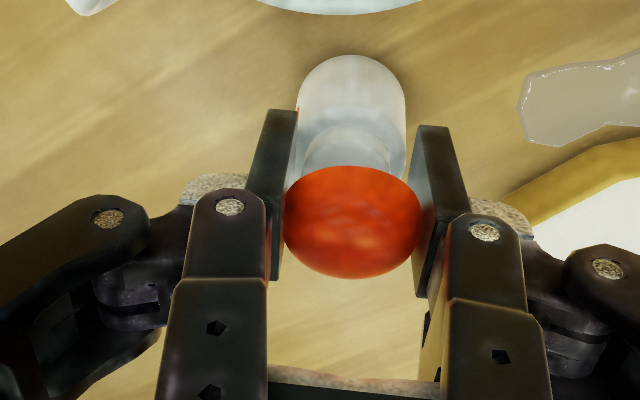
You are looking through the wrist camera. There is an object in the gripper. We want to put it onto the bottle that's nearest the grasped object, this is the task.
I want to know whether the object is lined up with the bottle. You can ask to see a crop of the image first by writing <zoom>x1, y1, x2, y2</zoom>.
<zoom>240, 80, 500, 340</zoom>
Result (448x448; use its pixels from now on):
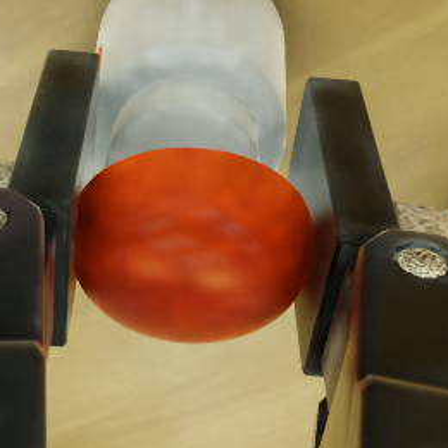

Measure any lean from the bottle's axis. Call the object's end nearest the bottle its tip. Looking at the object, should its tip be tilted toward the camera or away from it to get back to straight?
away

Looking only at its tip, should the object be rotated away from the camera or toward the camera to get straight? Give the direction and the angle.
Away from the camera, 20°

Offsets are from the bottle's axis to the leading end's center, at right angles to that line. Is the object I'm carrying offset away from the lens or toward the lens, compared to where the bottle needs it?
It's offset toward the lens.

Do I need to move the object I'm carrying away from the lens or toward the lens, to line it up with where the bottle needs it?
I need to move it away from the lens.
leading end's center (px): (191, 226)
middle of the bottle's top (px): (182, 175)
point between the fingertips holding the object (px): (195, 124)
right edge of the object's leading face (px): (311, 233)
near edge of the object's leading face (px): (196, 144)
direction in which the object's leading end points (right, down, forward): [0.08, -0.77, 0.63]
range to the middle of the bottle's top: 13.6 cm
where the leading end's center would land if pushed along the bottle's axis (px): (194, 162)
